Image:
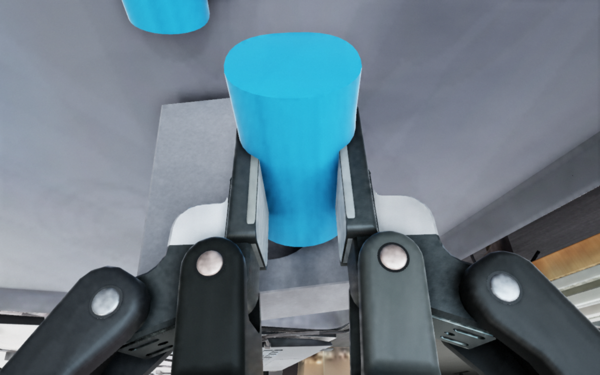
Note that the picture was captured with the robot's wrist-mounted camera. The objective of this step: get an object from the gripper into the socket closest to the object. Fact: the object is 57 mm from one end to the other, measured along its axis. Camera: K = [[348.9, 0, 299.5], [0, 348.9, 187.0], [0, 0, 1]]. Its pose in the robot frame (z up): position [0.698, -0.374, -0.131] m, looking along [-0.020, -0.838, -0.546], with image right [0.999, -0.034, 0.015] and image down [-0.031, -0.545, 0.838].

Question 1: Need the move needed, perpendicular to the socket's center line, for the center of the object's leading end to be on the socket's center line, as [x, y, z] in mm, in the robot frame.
[-12.1, 0.0, -1.6]
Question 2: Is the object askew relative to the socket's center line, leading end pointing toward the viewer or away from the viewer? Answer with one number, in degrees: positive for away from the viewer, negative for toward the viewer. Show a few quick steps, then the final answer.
Leading end at (301, 214)
50 mm back along its center line: (300, 91)
If it were straight, that would be at (294, 103)
The difference has a component of 11.6 px away from the viewer
At about 3.21 px/mm, that's 11.6 / 3.21 = 3.6 mm
Its rear end leans asin(3.6 / 50) = 4° that way, so its leading end points toward the viewer
=> -4
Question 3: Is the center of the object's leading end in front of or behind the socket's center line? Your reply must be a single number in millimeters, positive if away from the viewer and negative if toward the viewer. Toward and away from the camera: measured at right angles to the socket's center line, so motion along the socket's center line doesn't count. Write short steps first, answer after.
Leading end at (301, 214), socket at (269, 227)
Gap along the axis ≈ 12.1 mm
Pushed straight in, it lands at (302, 230)
Its miss has a component of 8.1 px toward the viewer
Scale that way ≈ 2.46 px/mm
Offset = 8.1 / 2.46 = 3.3 mm
=> -3.3
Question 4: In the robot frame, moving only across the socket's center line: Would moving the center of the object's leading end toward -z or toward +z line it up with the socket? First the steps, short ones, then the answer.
Move to the right ≈ -11.7 mm, along [0.99, 0.00, -0.14]
Move away from the viewer ≈ 3.3 mm, along [-0.14, 0.00, -0.99]
z: -11.7 × -0.14 + 3.3 × -0.99 = -1.6 mm
=> -z
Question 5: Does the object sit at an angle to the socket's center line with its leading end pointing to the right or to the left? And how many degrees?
2 deg left
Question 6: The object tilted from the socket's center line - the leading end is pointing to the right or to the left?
Left
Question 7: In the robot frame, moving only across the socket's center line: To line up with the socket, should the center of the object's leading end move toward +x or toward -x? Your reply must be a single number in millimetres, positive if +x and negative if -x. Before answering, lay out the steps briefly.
Move to the right ≈ -11.7 mm, along [0.99, 0.00, -0.14]
Move away from the viewer ≈ 3.3 mm, along [-0.14, 0.00, -0.99]
x: -11.7 × 0.99 + 3.3 × -0.14 = -12.0 mm
=> -12.0
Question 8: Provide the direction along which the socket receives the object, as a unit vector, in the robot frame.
[0.00, -1.00, 0.00]
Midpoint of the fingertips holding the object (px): (299, 128)
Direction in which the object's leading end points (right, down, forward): [0.01, 0.61, 0.79]
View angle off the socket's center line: 27 deg
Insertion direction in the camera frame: [0.03, 0.55, 0.84]
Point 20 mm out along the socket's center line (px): (263, 199)
